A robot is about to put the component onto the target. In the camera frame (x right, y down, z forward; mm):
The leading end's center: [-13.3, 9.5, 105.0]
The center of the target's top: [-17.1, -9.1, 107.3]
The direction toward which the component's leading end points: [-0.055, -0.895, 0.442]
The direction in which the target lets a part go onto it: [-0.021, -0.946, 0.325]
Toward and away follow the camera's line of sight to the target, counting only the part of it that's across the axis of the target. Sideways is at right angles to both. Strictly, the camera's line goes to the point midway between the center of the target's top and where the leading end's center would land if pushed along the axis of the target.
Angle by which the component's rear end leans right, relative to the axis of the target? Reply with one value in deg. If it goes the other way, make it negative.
1
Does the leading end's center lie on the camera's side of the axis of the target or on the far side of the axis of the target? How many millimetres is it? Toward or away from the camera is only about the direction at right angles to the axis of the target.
Far side, 3 mm
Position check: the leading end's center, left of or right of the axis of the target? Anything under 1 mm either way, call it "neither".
Right
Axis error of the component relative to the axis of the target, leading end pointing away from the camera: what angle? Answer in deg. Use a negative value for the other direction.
8
